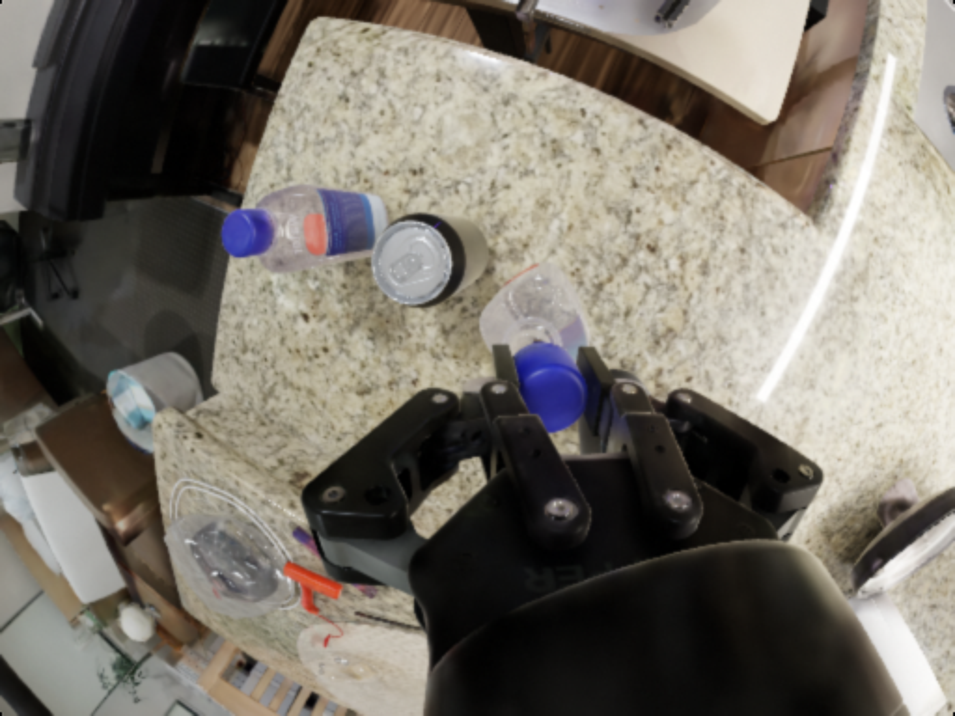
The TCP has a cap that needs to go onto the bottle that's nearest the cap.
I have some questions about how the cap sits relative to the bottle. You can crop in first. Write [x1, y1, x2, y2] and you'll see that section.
[450, 250, 640, 440]
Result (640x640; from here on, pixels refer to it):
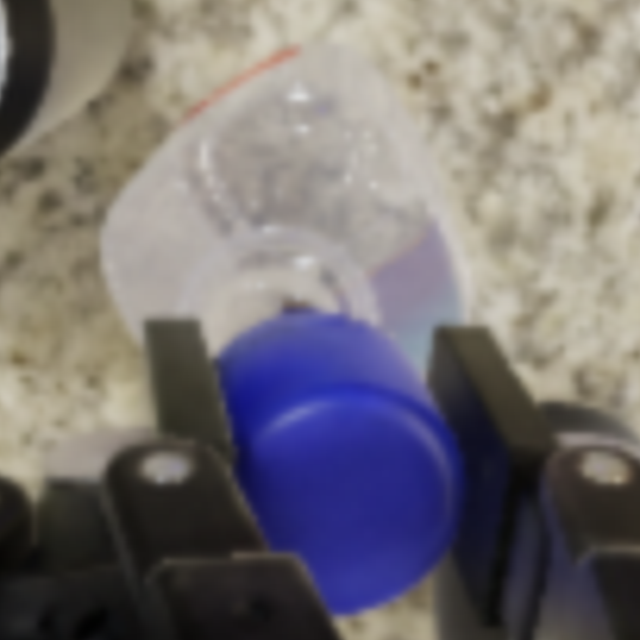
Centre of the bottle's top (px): x=269, y=361
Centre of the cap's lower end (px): x=306, y=424
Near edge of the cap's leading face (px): x=327, y=310
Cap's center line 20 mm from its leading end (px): x=336, y=501
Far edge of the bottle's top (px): x=257, y=440
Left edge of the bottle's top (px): x=185, y=348
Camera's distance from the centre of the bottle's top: 20.6 cm
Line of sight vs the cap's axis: 28 degrees
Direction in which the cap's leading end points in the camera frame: [-0.03, -0.39, 0.92]
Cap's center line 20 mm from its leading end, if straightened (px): x=299, y=486
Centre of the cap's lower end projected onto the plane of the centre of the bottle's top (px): x=315, y=346

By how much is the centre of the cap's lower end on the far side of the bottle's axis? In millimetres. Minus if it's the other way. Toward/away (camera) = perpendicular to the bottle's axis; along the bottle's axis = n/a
-3.5

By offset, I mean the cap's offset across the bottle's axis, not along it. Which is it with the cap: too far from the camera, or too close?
Too close to the camera, 3.5 mm.

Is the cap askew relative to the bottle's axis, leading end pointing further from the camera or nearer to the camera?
Nearer

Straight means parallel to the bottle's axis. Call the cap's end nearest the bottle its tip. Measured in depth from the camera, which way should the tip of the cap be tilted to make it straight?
Away from the camera

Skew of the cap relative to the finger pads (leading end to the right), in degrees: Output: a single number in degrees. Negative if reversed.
-1
